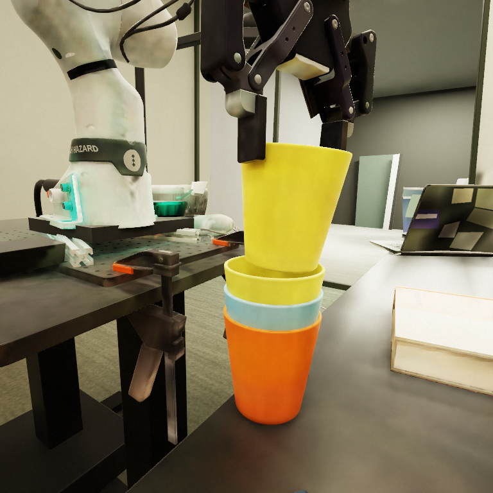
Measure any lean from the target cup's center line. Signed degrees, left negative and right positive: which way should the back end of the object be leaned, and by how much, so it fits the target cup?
-4°

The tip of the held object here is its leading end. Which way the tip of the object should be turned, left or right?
It should be turned to the right.

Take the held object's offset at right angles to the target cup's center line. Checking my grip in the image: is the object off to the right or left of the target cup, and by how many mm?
Right, 5 mm

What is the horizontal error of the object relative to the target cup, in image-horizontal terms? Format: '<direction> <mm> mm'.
right 5 mm

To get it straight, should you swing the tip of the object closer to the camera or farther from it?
closer
